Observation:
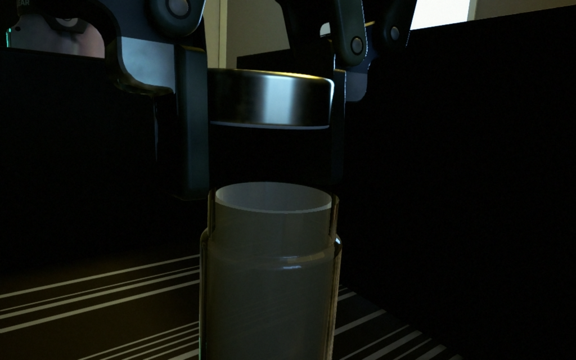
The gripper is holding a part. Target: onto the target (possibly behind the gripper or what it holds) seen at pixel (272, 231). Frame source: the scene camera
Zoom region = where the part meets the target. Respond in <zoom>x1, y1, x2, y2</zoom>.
<zoom>80, 20, 410, 350</zoom>
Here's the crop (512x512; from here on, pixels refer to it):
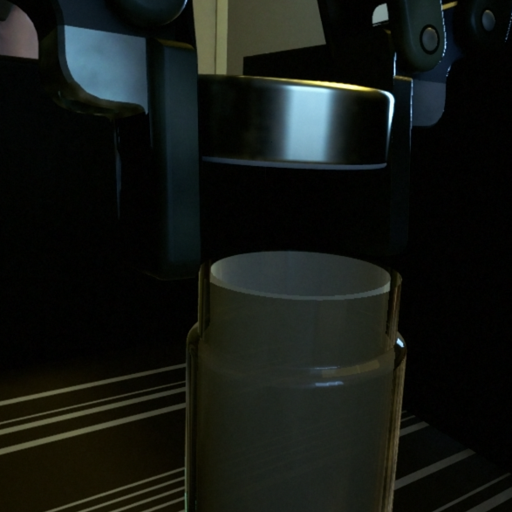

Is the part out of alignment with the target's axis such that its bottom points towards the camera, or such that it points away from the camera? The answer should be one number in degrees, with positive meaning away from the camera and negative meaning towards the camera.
+1

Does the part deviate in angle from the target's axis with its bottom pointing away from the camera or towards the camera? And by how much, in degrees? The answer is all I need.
away, 1°

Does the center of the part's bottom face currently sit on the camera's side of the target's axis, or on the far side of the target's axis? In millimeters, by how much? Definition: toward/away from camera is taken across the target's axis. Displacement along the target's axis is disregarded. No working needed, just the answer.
far side, 5 mm

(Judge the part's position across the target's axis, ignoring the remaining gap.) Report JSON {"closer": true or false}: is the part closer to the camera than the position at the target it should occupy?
{"closer": false}

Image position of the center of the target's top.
(298, 328)

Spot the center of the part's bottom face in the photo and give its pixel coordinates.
(275, 158)

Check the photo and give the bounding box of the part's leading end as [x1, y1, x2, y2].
[158, 148, 386, 169]

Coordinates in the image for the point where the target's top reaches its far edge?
(297, 297)

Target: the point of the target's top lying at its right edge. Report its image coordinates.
(403, 332)

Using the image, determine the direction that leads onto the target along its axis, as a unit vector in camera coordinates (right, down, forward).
[-0.06, 0.98, 0.20]

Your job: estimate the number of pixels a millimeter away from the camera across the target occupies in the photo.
1.7

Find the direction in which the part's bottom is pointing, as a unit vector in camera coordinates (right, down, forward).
[-0.07, 0.97, 0.22]

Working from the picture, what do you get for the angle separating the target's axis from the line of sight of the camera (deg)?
70°

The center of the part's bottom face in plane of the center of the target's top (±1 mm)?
no

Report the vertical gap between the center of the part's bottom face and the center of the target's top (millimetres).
33 mm

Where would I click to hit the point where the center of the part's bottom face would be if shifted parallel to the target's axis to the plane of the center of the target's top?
(268, 319)

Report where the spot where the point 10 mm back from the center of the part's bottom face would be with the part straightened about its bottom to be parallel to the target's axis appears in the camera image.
(277, 105)
